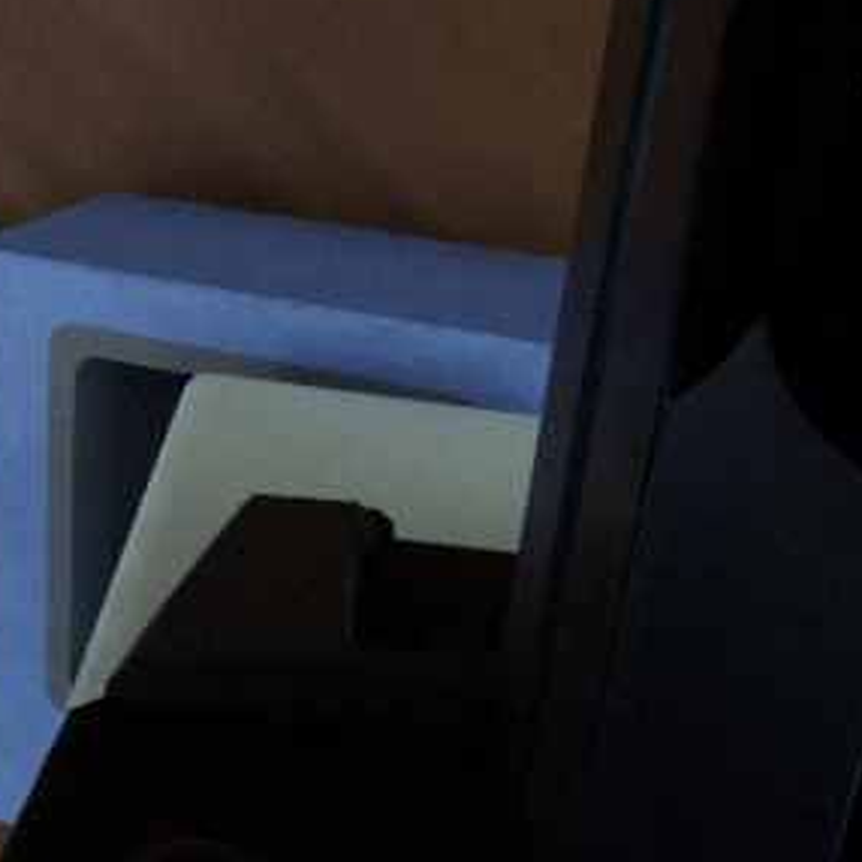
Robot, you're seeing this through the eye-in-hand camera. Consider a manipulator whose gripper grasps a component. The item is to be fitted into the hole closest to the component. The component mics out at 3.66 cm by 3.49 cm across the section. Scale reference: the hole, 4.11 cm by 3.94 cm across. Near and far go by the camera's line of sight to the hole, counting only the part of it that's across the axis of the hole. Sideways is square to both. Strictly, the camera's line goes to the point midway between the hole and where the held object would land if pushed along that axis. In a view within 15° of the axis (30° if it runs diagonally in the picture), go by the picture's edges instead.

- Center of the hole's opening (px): (240, 572)
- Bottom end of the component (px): (351, 576)
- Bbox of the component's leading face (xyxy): [155, 367, 568, 772]
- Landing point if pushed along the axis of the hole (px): (367, 550)

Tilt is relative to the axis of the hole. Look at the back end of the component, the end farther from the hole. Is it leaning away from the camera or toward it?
Toward it

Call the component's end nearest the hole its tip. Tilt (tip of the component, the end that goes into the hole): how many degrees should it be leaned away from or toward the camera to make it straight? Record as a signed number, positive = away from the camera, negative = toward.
-11°

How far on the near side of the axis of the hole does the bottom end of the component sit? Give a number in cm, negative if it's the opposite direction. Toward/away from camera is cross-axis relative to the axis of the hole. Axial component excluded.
1.11

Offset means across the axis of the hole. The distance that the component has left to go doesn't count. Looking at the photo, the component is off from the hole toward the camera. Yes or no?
Yes

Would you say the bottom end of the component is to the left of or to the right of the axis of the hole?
Right

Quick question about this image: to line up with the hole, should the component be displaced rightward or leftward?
It should be displaced leftward.

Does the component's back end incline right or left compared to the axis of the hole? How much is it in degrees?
Right, 10°

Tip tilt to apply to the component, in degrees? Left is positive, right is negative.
-10°
